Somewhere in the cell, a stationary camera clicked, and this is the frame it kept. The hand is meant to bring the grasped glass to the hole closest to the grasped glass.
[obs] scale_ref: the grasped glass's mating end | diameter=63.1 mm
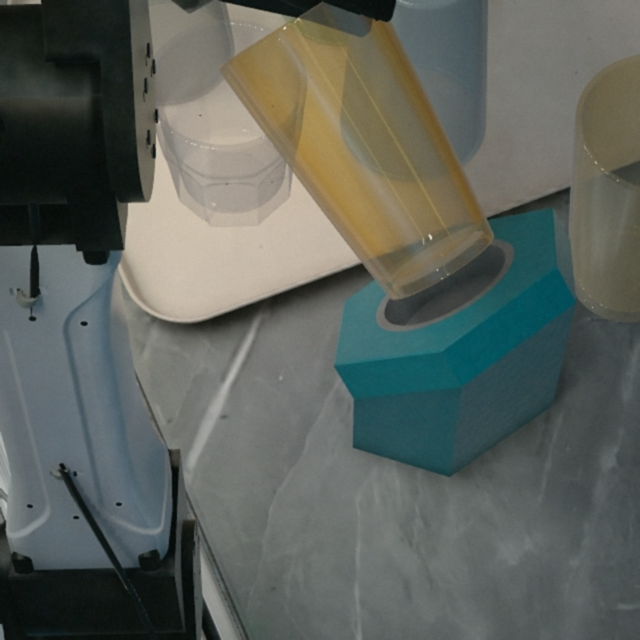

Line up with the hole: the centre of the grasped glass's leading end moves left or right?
left
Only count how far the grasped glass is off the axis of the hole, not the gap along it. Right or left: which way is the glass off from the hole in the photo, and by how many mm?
Right, 3.3 mm
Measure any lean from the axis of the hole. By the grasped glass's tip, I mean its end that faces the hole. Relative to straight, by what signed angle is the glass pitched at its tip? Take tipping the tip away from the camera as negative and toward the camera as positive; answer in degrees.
+13°
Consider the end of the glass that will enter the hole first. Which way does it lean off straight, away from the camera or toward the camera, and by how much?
Toward the camera, 13°
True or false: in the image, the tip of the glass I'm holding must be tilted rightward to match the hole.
False
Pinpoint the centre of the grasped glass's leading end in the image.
(442, 267)
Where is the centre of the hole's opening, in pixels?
(444, 284)
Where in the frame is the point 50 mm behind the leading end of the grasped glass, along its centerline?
(389, 181)
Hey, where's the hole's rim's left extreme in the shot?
(385, 317)
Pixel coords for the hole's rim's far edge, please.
(432, 262)
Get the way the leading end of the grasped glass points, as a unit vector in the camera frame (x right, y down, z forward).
[0.53, 0.83, 0.16]
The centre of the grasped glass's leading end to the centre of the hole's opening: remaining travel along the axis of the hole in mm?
8.2 mm
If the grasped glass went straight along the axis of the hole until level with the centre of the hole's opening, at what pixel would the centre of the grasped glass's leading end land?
(450, 281)
